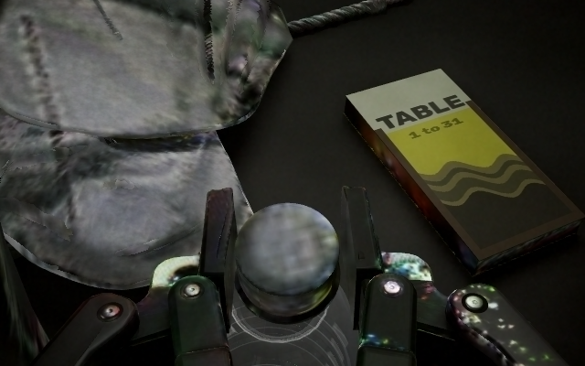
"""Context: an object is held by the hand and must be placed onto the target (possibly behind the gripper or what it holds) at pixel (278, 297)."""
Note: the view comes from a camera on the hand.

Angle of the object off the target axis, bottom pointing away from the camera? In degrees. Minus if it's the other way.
10
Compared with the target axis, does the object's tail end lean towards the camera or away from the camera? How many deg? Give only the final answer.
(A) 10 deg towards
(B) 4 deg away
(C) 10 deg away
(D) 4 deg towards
A
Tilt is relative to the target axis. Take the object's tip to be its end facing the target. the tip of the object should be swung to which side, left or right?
left
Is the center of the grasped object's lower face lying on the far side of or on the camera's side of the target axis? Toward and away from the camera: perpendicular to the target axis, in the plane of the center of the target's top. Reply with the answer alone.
Camera's side
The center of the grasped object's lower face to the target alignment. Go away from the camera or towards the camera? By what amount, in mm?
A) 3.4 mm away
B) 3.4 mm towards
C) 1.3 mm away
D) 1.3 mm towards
A
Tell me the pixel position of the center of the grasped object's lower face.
(287, 274)
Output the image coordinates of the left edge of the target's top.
(222, 292)
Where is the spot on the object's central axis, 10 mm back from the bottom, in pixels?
(286, 259)
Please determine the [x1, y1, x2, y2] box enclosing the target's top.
[222, 251, 334, 348]
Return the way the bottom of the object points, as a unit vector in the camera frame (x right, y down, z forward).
[0.00, 0.54, 0.84]
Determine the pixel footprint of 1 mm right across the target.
3.1
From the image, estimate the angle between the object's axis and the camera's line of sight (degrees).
25
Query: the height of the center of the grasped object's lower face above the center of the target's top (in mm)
18.0
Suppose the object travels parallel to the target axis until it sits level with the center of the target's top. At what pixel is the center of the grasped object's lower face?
(284, 306)
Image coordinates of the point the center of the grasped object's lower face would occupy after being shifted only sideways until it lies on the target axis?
(281, 264)
